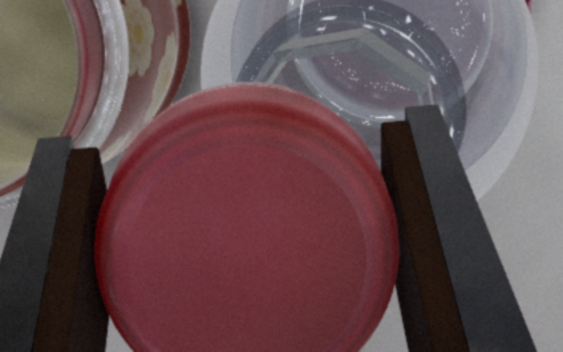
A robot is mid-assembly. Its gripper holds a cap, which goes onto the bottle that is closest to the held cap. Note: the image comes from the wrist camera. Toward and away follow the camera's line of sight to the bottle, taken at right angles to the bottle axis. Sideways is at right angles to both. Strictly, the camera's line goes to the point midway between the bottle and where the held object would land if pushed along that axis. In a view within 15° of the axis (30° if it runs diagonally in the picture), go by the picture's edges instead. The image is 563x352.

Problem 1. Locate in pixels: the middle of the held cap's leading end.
(248,214)

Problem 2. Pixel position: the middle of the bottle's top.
(333,146)

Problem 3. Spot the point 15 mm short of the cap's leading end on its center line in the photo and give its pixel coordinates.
(247,252)

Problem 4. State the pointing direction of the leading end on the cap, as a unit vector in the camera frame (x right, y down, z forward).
[-0.04, -0.09, 1.00]

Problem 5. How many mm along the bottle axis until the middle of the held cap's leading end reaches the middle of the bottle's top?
Can't tell exactly from nearly end-on: about 4 to 18 mm. A side view would help.

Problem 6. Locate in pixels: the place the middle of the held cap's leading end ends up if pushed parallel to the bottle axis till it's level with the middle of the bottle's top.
(256,201)

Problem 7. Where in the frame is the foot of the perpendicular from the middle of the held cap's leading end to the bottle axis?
(328,156)

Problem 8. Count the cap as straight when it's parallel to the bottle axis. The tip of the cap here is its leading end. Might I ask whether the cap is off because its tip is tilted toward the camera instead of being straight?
No

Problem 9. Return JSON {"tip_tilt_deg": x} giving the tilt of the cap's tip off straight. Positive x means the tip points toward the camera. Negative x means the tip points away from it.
{"tip_tilt_deg": -5}

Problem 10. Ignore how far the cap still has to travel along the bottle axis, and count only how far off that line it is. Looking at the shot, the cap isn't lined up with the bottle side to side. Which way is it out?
Left

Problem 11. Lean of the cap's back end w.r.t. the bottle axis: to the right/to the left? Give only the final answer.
right

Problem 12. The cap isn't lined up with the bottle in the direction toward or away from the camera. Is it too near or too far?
Too far

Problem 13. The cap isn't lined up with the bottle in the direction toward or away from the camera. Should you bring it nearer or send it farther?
Nearer
